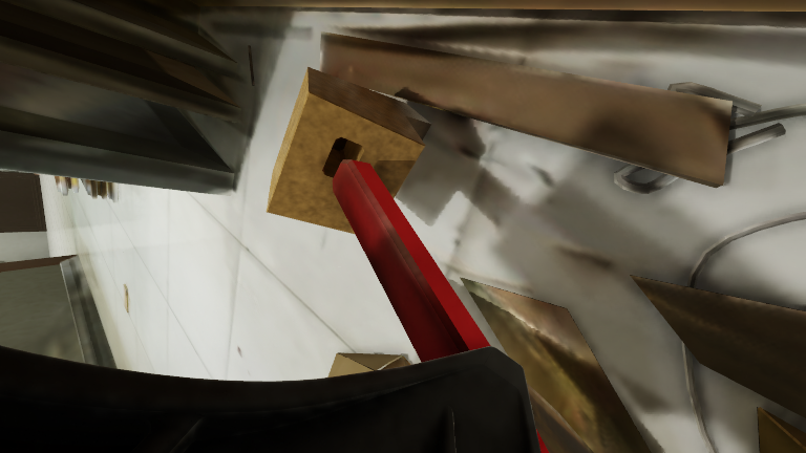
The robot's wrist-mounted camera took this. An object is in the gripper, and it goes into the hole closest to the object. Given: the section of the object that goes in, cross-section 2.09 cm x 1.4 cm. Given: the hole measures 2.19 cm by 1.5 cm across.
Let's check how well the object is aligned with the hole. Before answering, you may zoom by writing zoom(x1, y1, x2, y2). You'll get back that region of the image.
zoom(260, 80, 490, 310)
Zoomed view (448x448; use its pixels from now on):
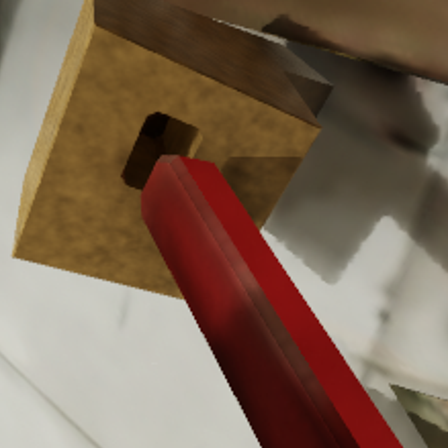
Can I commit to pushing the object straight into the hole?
Not yet. Tilt the object's tail end 13° left and 14° closer to the camera, pivoting on its leading end. Shift the object 1.0 mm left and 2.9 mm closer to the camera. Then slide it straight in.
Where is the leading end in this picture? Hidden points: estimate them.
(170, 177)
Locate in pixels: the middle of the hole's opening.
(161, 157)
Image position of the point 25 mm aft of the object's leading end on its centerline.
(209, 245)
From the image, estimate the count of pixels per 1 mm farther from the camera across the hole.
3.6
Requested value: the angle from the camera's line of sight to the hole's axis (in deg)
27
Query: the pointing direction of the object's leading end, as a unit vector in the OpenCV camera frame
[-0.46, -0.73, 0.51]
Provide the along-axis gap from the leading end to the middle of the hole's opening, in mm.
5.8
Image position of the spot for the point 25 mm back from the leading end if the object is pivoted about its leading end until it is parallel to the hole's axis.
(182, 232)
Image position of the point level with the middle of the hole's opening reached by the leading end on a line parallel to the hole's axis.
(167, 166)
